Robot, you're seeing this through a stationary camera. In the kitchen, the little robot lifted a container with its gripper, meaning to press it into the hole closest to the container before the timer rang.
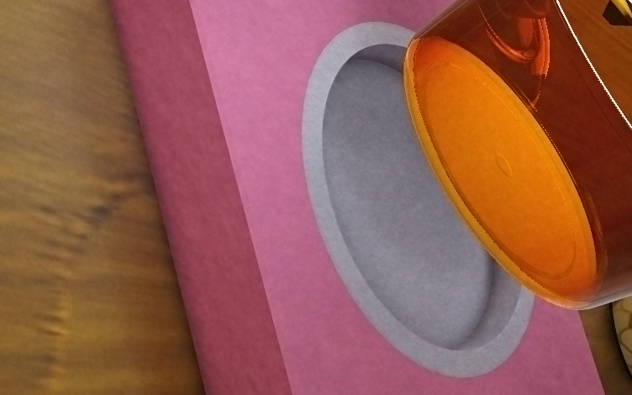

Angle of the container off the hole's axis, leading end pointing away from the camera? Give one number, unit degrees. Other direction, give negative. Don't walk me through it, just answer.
-7
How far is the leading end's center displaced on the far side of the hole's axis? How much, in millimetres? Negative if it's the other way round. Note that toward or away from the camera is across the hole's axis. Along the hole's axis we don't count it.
+6.7
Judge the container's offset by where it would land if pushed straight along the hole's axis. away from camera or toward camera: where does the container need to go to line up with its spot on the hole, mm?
toward camera, 6.7 mm
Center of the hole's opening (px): (433, 190)
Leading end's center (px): (501, 165)
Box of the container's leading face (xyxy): [398, 37, 593, 310]
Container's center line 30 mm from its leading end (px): (615, 102)
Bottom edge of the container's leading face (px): (584, 305)
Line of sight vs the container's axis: 70 degrees
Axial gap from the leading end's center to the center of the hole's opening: 16.8 mm
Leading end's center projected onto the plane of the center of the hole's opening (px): (446, 184)
